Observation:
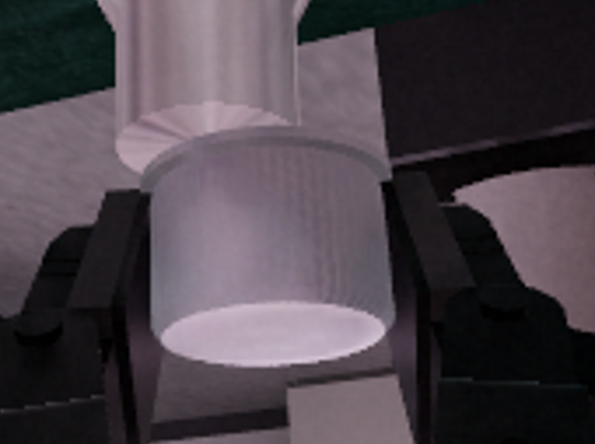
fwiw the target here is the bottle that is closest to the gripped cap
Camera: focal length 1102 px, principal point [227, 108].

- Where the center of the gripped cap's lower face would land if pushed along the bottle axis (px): [263, 145]
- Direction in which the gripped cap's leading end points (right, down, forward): [-0.03, -0.88, 0.46]
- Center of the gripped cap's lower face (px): [265, 181]
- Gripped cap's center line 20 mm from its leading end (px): [272, 321]
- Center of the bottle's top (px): [208, 148]
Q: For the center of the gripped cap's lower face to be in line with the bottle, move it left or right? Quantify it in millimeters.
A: Left, 7.8 mm
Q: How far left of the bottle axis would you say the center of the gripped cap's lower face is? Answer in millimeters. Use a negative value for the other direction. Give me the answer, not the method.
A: -7.8
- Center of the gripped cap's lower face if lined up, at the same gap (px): [209, 183]
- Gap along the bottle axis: 5.5 mm
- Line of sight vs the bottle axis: 64 deg
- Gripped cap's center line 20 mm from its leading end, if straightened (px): [272, 321]
